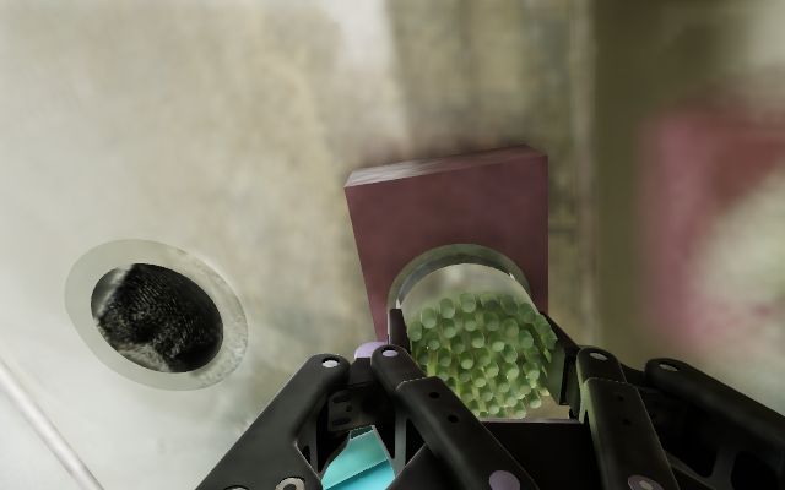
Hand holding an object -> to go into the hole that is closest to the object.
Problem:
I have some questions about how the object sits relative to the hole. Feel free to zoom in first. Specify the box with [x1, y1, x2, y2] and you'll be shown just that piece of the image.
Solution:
[370, 230, 580, 440]
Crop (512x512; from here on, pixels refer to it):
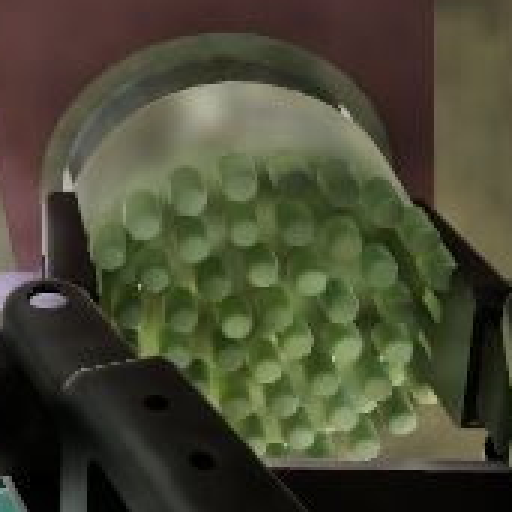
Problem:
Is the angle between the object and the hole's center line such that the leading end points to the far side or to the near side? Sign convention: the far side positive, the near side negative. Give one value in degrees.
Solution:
-1
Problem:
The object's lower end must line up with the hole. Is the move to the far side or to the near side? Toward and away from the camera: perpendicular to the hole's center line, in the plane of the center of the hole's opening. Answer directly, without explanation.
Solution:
Far side
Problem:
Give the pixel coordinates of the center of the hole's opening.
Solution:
[214, 193]
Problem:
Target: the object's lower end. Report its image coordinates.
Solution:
[225, 216]
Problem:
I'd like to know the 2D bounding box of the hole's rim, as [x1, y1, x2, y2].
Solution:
[62, 54, 368, 314]
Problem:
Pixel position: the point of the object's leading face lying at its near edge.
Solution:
[191, 83]
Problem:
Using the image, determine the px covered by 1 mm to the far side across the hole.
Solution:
4.1
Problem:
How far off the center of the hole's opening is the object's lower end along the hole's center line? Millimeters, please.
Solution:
15.8 mm
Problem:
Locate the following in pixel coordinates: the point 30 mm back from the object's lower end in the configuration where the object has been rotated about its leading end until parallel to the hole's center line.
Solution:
[252, 325]
